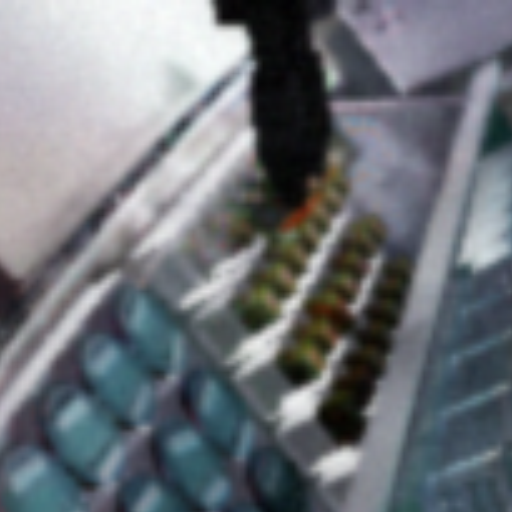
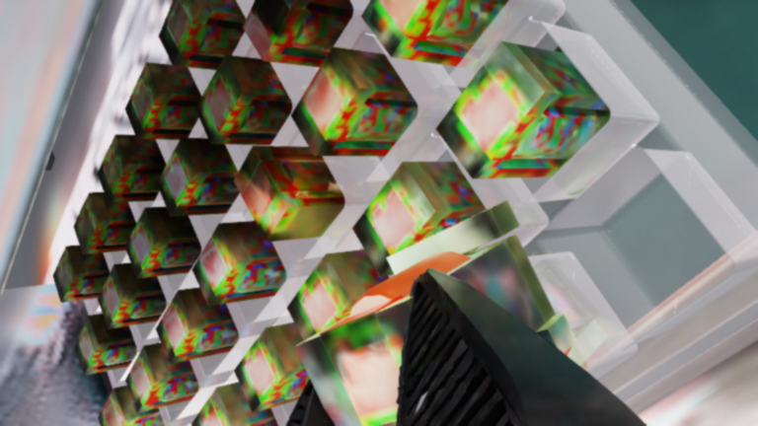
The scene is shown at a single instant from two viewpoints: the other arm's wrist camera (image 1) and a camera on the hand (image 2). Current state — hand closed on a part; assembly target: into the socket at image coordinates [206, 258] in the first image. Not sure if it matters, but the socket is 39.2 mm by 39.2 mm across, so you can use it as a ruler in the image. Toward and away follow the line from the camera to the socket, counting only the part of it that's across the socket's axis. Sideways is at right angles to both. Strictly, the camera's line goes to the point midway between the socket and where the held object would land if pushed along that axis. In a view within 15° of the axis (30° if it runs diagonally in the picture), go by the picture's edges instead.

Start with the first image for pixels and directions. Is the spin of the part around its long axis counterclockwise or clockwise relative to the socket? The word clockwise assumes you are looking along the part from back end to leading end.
clockwise
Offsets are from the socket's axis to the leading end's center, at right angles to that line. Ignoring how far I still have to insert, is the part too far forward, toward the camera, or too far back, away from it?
It's too far back.
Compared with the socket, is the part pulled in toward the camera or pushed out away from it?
Pushed out
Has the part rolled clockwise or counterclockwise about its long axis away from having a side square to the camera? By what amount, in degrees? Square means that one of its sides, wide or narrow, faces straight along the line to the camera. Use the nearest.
Hard to tell from this view: somewhere between 44° clockwise and 0°. A closer look or another angle would help.
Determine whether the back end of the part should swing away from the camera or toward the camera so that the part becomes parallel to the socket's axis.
away
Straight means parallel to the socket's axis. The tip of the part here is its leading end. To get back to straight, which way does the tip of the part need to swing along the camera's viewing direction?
Toward the camera
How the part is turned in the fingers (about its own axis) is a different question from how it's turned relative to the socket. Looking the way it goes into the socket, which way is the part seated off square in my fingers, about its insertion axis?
Clockwise
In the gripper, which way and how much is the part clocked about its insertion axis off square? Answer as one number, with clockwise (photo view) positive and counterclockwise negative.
15°
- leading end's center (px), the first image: (257, 234)
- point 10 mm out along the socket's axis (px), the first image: (218, 251)
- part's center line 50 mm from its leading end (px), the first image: (307, 185)
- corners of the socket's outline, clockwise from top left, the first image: (194, 225), (232, 271), (217, 292), (178, 245)
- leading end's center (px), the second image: (495, 284)
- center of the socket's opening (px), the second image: (624, 250)
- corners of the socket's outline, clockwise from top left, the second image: (531, 234), (634, 139), (741, 270), (614, 357)
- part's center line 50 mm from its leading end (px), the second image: (375, 368)
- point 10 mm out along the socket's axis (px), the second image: (604, 254)
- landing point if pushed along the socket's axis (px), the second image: (566, 270)
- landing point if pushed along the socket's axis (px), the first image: (217, 256)
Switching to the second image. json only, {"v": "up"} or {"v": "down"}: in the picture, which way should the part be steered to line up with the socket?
{"v": "up"}
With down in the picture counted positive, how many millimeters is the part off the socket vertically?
2.3 mm
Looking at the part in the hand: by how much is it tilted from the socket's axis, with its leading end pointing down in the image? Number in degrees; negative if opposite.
-13
